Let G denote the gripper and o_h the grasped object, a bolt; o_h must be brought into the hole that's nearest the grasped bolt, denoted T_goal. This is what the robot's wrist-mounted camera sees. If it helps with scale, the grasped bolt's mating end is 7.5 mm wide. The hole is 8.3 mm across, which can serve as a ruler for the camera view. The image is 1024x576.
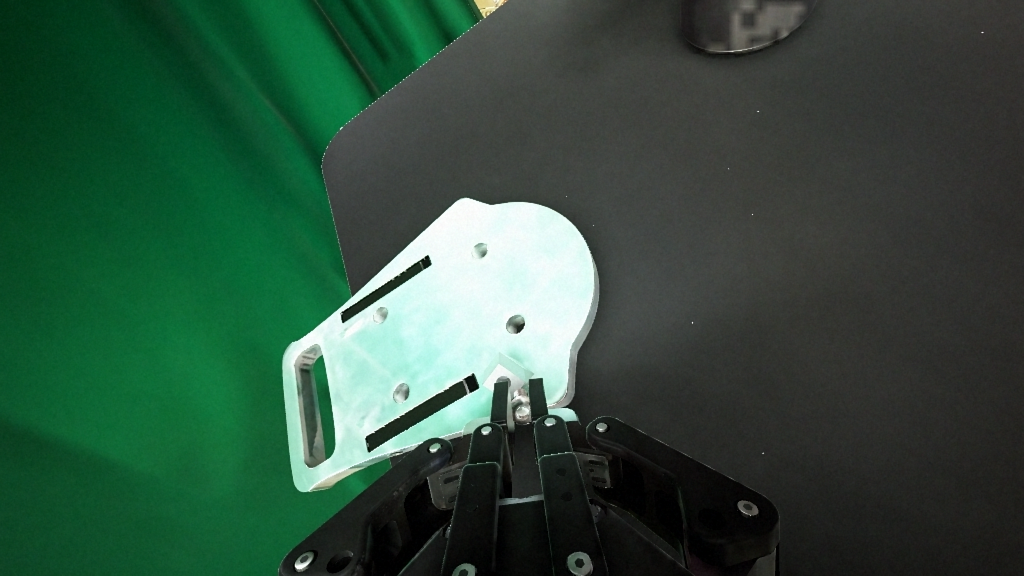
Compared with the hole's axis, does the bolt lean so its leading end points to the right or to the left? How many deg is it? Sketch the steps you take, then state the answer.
Leading end at (521, 395)
20 mm back along its center line: (522, 410)
If it were straight, that would be at (523, 414)
The difference has a component of 0.6 px to the left
At about 2.04 px/mm, that's 0.6 / 2.04 = 0.3 mm
Its rear end leans asin(0.3 / 20) = 1° that way, so its leading end points to the right
So: right, 1°
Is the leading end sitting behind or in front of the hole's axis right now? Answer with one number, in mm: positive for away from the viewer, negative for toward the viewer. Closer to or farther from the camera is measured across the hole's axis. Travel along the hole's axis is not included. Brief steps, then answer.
Leading end at (521, 395), hole at (503, 383)
Gap along the axis ≈ 0.7 mm
Pushed straight in, it lands at (520, 394)
Its miss has a component of 12.7 px away from the viewer
Scale that way ≈ 1.73 px/mm
Offset = 12.7 / 1.73 = 7.3 mm
So: +7.3
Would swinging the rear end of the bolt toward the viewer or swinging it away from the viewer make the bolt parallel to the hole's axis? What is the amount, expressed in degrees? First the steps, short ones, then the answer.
If it were straight, the bolt would be seen about 26° from end-on
It's seen about 21° from end-on
Its rear end leans 26 - 21 = 5° toward the viewer, so its leading end points away from the viewer
So: away, 5°
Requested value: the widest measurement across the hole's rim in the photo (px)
15 px
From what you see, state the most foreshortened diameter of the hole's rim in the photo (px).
14 px
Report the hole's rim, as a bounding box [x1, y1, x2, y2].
[495, 375, 511, 390]
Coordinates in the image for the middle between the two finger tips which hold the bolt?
(521, 396)
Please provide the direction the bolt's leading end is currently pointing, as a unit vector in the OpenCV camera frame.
[-0.01, -0.07, 1.00]
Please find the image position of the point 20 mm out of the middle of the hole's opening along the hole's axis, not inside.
(503, 400)
